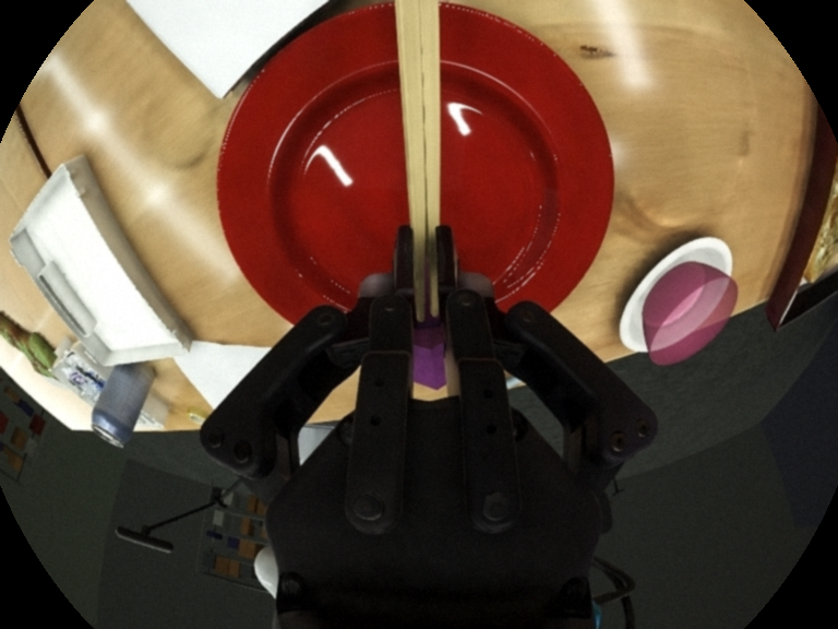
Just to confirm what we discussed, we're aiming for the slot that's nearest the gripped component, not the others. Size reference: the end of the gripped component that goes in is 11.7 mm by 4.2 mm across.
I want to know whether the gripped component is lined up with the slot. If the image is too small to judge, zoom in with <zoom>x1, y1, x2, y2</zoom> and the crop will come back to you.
<zoom>370, 250, 480, 360</zoom>
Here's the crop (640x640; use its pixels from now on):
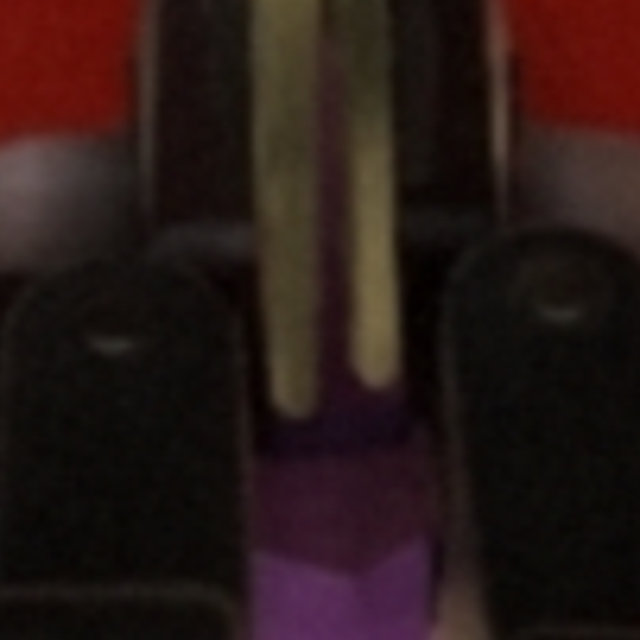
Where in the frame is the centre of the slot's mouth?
[337, 431]
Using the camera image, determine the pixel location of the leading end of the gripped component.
[335, 385]
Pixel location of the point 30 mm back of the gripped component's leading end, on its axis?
[328, 111]
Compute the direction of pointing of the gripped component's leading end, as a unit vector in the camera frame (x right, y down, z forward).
[0.04, 0.70, 0.72]
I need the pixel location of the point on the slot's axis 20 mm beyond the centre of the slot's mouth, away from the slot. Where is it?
[308, 260]
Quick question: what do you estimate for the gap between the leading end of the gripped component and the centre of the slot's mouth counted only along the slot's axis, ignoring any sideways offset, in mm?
4 mm
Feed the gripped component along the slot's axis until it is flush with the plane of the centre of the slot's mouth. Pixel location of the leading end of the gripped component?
[339, 414]
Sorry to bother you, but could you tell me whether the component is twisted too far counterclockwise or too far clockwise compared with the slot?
Counterclockwise
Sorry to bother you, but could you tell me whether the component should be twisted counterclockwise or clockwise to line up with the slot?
Clockwise
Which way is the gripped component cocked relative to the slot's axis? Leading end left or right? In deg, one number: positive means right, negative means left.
-6
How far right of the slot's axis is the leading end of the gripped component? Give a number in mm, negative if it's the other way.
0
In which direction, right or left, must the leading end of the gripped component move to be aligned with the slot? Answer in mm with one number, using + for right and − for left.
0
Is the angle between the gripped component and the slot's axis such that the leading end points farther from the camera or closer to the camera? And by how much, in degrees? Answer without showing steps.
farther, 2°
